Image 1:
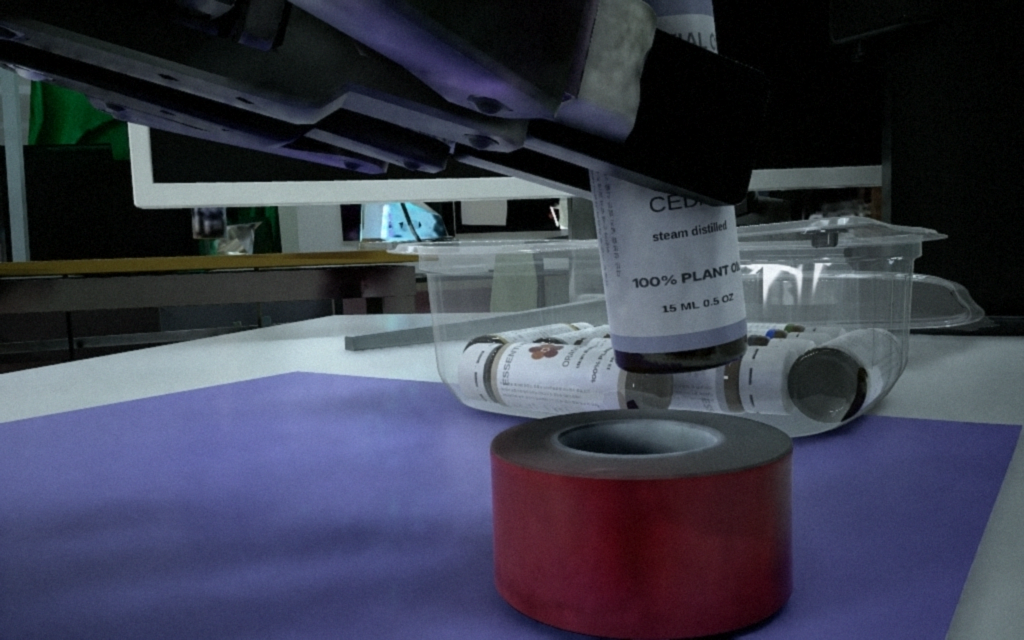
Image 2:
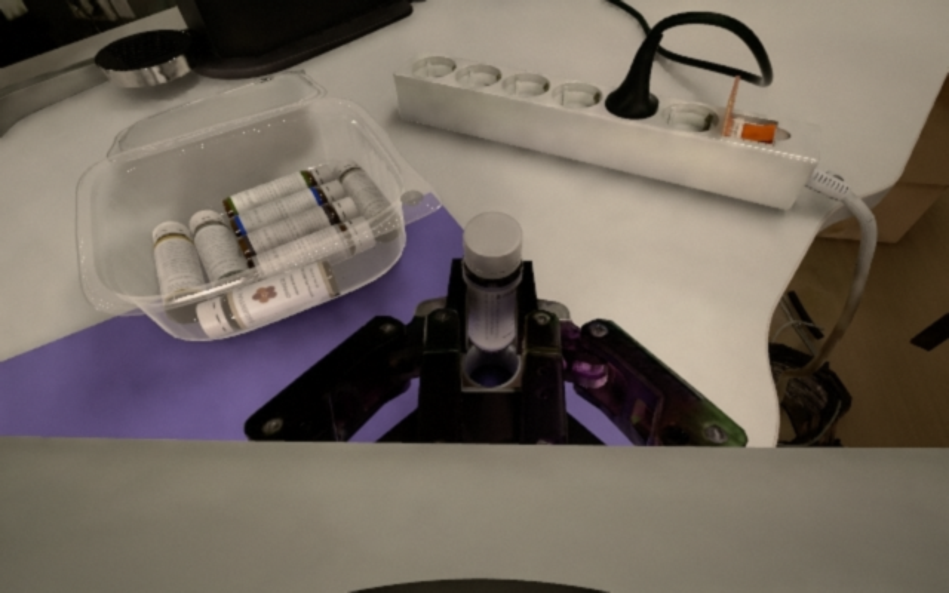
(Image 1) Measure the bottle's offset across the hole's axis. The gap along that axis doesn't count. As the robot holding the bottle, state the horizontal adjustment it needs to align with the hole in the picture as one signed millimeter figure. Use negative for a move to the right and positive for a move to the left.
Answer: +8.0 mm

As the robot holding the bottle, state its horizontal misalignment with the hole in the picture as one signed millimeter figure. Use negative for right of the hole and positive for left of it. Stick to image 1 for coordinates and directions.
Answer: -8.0 mm

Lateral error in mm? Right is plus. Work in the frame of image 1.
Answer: 8.0 mm

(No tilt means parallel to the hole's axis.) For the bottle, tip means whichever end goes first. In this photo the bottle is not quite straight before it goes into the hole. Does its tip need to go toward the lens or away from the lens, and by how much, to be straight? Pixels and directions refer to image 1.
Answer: Toward the lens, 5°

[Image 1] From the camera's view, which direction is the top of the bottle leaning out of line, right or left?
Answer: Left

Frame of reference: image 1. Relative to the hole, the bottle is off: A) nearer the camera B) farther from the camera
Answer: B
